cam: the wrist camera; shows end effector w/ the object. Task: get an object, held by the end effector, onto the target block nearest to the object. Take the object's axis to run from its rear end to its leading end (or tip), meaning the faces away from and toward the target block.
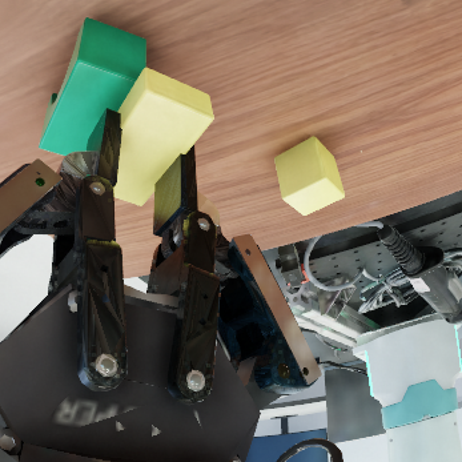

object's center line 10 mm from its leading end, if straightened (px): (142, 149)

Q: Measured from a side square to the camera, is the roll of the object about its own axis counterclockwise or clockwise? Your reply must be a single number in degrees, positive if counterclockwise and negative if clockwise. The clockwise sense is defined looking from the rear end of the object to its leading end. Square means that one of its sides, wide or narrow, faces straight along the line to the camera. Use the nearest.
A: -25
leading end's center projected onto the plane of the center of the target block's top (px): (143, 121)
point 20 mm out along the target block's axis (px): (81, 156)

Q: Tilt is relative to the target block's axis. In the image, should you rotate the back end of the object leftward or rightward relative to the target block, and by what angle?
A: Rightward, 2°

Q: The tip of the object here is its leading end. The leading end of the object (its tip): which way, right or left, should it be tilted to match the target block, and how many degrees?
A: Left, 2°
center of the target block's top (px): (86, 119)

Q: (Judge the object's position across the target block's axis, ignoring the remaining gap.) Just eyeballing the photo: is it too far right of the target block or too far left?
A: It's too far right.

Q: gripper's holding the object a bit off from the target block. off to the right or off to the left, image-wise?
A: to the right

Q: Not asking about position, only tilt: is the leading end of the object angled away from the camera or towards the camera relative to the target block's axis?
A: away

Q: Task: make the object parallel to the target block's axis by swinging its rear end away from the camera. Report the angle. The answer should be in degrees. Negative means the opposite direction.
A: 6
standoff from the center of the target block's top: 5.4 mm
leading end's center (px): (143, 131)

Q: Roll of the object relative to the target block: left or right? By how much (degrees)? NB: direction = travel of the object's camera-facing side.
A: 1° right
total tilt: 6°
